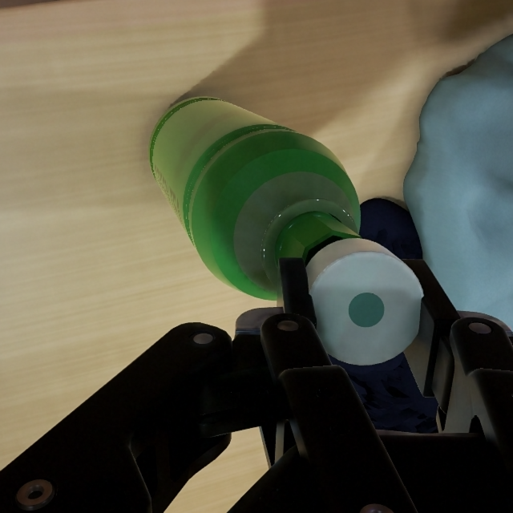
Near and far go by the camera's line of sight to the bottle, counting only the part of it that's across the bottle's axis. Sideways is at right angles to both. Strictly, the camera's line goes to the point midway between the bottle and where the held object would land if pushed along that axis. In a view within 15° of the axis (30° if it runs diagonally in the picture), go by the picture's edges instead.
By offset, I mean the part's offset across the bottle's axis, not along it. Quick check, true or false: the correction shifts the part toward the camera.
True
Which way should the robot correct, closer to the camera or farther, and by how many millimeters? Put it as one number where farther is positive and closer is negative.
-3 mm
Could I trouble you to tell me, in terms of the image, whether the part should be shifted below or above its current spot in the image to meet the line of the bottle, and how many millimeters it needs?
Above, 1 mm
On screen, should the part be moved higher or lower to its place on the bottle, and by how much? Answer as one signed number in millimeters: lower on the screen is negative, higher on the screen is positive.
+1 mm
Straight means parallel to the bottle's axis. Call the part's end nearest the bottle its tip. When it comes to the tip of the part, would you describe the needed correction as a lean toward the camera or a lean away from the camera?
Toward
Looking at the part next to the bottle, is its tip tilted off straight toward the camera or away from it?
Its tip is tilted off away from the camera.
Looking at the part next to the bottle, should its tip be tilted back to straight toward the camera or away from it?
Its tip should be tilted back toward the camera.
